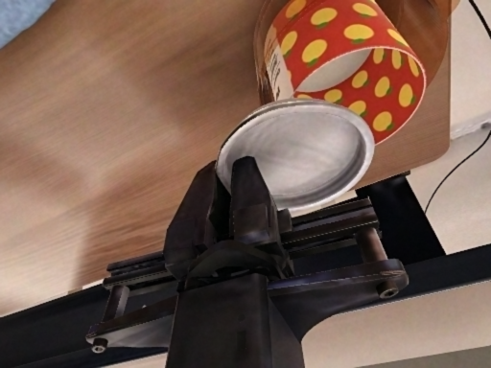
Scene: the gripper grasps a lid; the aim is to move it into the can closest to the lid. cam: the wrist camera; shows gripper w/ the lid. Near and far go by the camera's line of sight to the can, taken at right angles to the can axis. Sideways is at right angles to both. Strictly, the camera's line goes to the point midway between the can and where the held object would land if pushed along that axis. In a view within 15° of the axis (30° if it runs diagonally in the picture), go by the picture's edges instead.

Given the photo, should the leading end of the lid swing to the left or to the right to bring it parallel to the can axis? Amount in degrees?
0°
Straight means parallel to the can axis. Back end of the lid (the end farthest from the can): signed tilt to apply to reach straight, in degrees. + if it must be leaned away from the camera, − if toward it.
3°
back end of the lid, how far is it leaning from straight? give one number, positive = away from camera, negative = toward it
-3°
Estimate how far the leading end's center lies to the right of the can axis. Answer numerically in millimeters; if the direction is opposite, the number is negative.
-30.1
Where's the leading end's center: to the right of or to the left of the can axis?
Left
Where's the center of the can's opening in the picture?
(351, 112)
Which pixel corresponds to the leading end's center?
(290, 152)
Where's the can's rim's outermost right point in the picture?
(424, 83)
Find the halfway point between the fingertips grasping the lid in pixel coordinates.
(232, 174)
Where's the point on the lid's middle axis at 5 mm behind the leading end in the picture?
(292, 161)
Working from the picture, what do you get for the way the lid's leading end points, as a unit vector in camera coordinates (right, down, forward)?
[-0.08, -0.78, 0.62]
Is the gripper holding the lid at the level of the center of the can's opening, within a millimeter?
No
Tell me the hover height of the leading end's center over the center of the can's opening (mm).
10.9
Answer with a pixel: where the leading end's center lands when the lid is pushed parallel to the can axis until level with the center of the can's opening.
(285, 135)
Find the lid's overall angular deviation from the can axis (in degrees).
3
